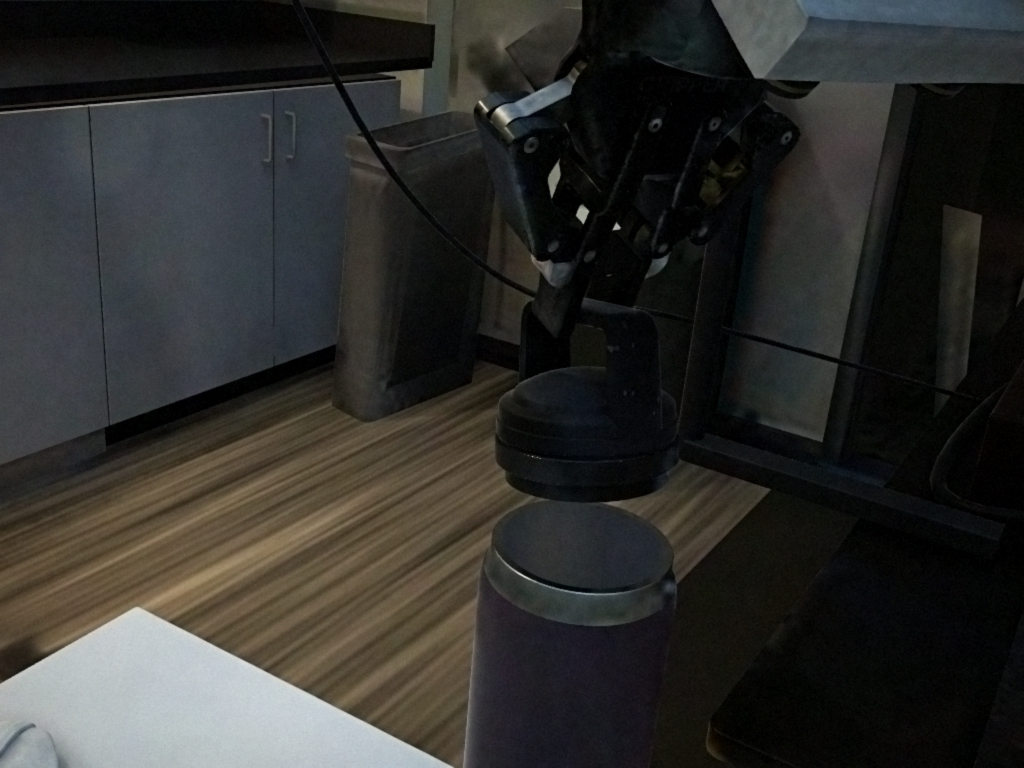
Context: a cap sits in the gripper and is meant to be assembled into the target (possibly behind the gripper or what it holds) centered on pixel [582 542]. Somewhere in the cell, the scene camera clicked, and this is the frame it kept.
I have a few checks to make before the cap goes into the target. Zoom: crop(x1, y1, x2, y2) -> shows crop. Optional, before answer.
crop(360, 260, 800, 700)
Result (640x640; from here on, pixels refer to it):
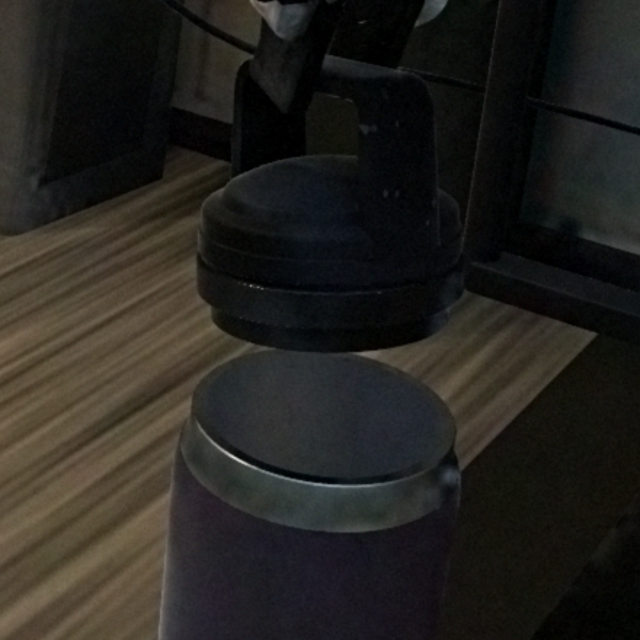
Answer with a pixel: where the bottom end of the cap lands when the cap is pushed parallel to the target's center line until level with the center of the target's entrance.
(319, 395)
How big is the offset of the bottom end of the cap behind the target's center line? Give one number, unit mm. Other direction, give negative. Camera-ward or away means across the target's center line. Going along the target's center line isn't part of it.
8.7
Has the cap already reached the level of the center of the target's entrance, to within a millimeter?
no
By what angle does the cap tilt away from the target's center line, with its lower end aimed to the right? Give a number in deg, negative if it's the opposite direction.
6
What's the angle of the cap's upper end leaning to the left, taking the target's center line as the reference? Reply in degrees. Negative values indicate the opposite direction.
6
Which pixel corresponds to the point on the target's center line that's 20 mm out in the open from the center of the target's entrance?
(331, 351)
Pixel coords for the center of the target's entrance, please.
(323, 411)
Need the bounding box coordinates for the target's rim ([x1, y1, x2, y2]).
[204, 353, 442, 477]
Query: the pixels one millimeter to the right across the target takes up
3.4
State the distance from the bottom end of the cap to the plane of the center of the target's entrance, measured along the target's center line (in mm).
28.1 mm
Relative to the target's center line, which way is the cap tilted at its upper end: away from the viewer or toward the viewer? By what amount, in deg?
away, 8 degrees
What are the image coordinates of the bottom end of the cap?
(329, 312)
